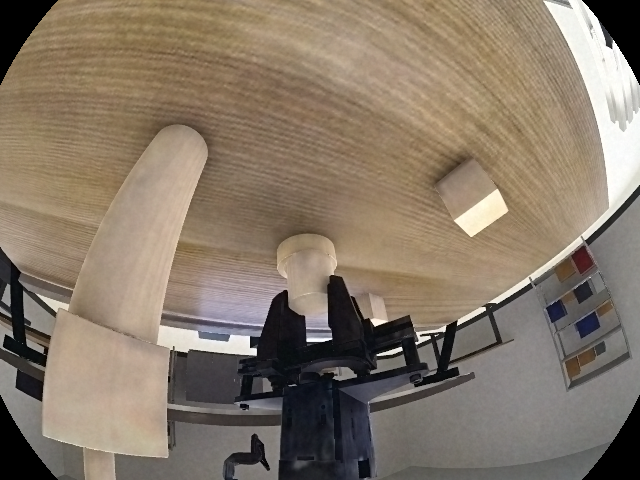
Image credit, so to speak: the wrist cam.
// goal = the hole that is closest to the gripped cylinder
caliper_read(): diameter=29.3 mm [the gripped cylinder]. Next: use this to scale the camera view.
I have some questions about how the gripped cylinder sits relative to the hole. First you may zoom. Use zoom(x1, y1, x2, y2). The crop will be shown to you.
zoom(260, 210, 370, 320)
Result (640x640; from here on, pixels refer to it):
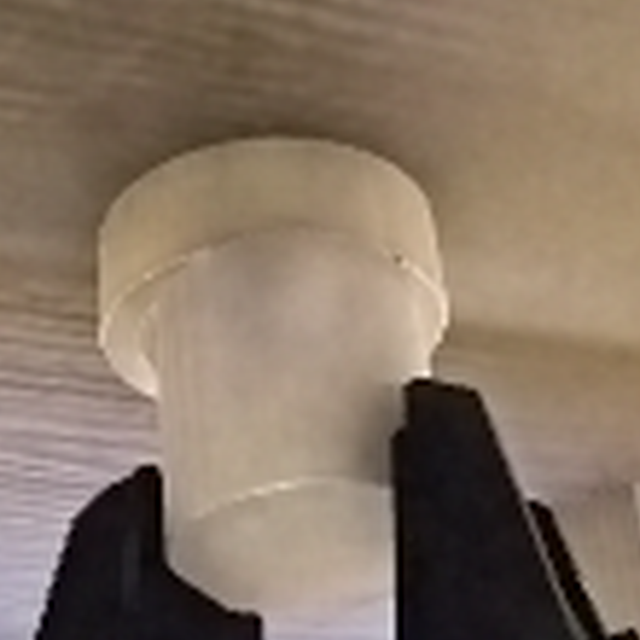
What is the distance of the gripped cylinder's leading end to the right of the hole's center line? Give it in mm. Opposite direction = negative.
+1.6
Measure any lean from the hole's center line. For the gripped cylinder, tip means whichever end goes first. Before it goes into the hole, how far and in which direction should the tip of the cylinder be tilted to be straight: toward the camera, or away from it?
6° toward the camera
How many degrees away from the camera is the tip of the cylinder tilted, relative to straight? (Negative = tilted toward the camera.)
6°
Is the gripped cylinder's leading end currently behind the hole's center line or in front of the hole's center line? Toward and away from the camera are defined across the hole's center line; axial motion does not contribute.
In front
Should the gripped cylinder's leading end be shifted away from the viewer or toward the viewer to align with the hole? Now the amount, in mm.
Away, 11.1 mm
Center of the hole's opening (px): (274, 339)
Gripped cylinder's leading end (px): (286, 312)
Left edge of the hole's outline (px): (138, 350)
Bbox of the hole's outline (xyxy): [138, 263, 409, 403]
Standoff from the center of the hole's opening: 3.2 mm
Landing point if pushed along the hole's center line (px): (283, 289)
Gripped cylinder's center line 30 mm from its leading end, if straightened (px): (309, 561)
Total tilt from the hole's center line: 6°
